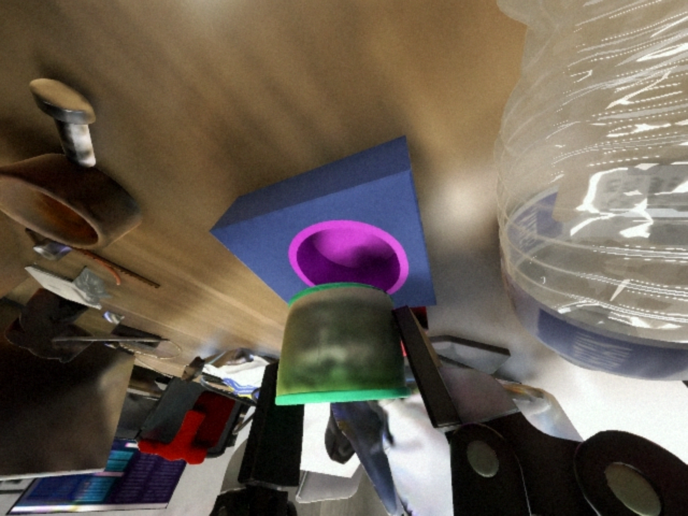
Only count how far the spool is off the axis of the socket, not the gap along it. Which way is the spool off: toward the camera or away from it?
Away from the camera, 9.2 mm.

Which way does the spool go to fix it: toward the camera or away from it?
Toward the camera, 9.2 mm.

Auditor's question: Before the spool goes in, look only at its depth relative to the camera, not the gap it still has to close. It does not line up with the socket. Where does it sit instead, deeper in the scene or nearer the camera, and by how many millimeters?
Deeper in the scene, 9.2 mm

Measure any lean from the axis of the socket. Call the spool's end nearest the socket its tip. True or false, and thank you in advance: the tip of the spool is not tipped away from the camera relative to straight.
True

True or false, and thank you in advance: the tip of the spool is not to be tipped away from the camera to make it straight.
False

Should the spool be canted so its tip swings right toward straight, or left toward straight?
Right

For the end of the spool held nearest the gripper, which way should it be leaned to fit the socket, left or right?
left
